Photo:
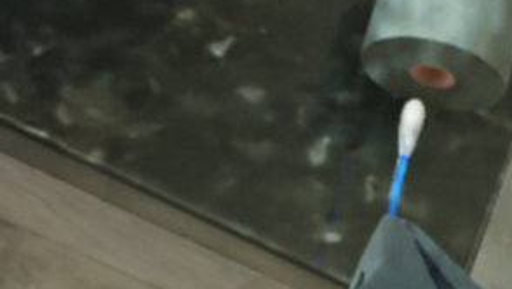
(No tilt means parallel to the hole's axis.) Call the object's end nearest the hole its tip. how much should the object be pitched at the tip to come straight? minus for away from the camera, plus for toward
+8.6°
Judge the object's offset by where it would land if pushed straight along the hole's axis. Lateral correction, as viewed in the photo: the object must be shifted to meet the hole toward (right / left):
Right
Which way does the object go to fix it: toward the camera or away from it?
Toward the camera, 4.4 mm.
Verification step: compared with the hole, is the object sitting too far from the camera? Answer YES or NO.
YES
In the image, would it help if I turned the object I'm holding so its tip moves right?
Yes
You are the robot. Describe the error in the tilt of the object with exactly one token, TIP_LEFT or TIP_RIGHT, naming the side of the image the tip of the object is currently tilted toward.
TIP_LEFT
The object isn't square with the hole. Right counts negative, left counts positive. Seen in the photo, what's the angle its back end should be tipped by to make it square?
2.1°
